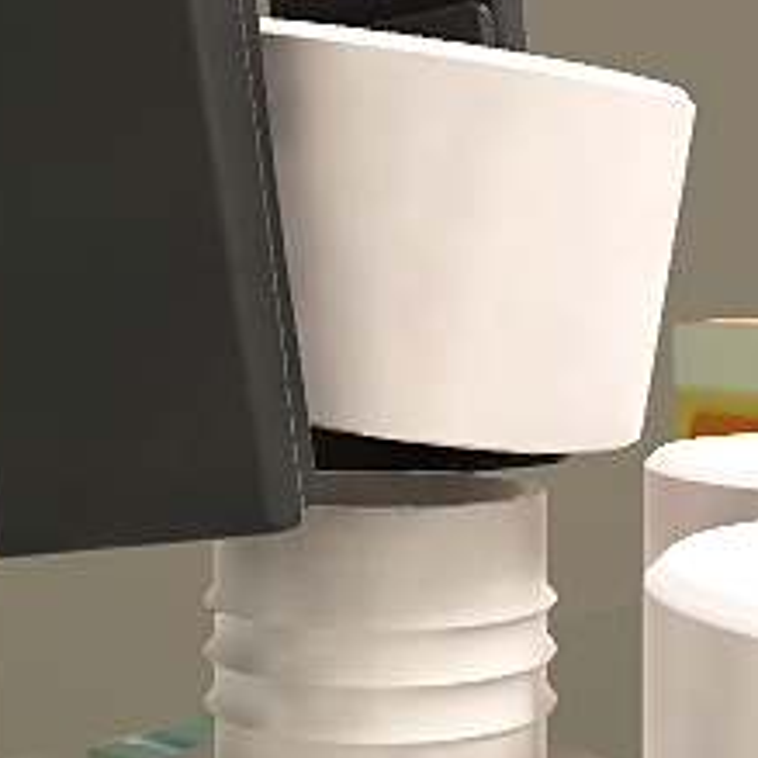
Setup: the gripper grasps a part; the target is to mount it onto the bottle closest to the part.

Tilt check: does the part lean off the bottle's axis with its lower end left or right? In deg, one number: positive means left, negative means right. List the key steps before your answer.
Lower end at (383, 395)
20 mm back along its center line: (422, 142)
If it were straight, that would be at (382, 140)
The difference has a component of 39.4 px right
At about 12.84 px/mm, that's 39.4 / 12.84 = 3.1 mm
Its tail end leans asin(3.1 / 20) = 9° that way, so its lower end points left
Final answer: 9

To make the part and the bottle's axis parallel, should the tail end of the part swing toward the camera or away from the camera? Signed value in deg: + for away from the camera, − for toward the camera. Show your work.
If it were straight, the part would be seen about 86° from end-on
It's seen about 82° from end-on
Its tail end leans 86 - 82 = 4° toward the camera, so its lower end points away from the camera
Final answer: 4
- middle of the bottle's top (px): (379, 488)
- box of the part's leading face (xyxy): [127, 348, 638, 454]
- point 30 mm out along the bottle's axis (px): (377, 105)
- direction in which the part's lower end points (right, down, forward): [-0.15, 0.98, 0.10]
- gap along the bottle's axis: 7.2 mm
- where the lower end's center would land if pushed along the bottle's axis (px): (384, 487)
